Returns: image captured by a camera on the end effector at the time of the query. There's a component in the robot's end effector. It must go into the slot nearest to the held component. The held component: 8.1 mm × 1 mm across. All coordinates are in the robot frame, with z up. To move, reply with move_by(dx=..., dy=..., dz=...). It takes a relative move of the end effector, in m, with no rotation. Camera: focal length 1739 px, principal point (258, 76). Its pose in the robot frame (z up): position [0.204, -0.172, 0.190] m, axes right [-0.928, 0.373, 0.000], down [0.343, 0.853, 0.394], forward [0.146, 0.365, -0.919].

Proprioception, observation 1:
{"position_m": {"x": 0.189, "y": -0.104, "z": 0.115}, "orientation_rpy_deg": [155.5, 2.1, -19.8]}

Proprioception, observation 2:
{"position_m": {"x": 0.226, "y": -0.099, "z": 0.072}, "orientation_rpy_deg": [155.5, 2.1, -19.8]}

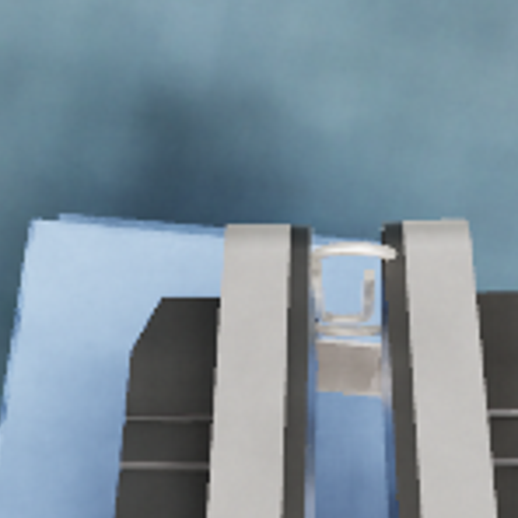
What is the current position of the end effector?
{"x": 0.226, "y": -0.099, "z": 0.072}
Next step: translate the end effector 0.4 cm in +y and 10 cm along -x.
move_by(dx=-0.100, dy=0.004, dz=0.000)
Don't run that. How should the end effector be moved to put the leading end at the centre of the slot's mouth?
move_by(dx=0.004, dy=0.007, dz=-0.007)
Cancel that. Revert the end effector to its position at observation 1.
move_by(dx=-0.037, dy=-0.005, dz=0.043)
